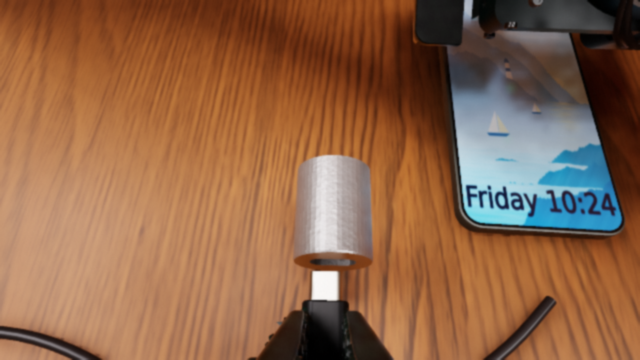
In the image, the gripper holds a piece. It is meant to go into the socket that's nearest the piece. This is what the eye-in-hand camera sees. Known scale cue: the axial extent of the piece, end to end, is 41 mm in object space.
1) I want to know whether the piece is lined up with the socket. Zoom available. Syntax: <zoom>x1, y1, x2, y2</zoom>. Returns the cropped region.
<zoom>260, 220, 400, 360</zoom>
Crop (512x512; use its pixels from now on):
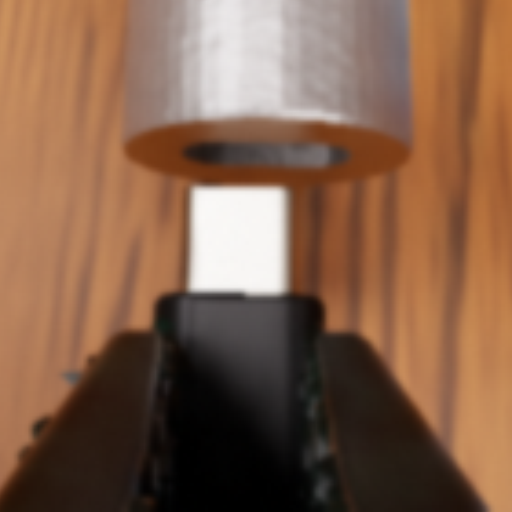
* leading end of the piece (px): [240, 189]
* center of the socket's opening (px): [266, 154]
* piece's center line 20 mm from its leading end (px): [237, 493]
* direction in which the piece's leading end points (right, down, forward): [0.02, -0.92, 0.40]
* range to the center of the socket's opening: 11.1 cm
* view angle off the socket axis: 76.5 degrees
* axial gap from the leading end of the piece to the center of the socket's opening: 3 mm
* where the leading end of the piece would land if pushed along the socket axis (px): [241, 143]
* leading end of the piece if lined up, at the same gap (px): [266, 199]
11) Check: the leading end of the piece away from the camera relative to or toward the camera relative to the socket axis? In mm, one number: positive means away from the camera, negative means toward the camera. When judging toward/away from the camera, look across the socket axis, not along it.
-3
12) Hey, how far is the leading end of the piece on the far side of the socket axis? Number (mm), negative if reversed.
-3
